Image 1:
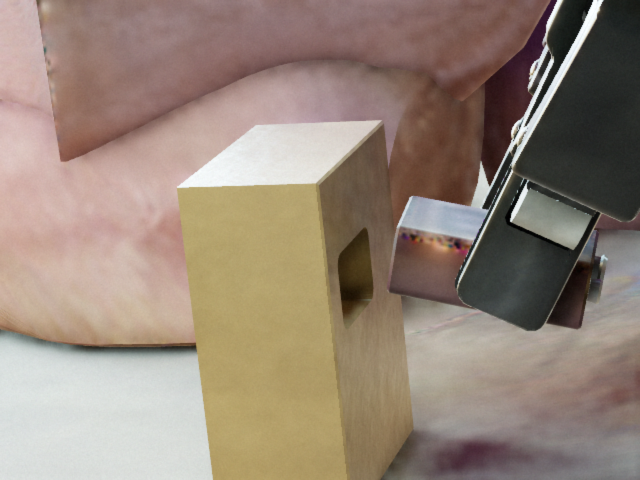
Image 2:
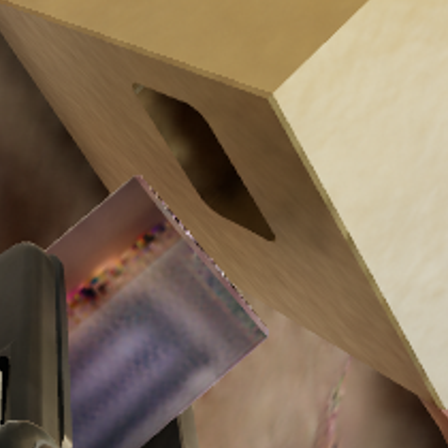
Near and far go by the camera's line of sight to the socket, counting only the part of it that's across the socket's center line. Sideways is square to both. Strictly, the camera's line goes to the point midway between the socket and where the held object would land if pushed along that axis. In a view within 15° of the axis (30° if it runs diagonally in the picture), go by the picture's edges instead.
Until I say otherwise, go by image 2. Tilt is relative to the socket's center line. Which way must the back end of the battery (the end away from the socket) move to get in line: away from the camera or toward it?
Toward it

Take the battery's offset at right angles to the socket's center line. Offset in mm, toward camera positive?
0.7 mm

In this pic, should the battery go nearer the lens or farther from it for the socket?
Farther

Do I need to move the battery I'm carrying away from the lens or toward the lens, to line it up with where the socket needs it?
I need to move it away from the lens.

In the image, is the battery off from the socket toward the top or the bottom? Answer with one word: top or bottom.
bottom

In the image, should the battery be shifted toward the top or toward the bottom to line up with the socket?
Toward the top
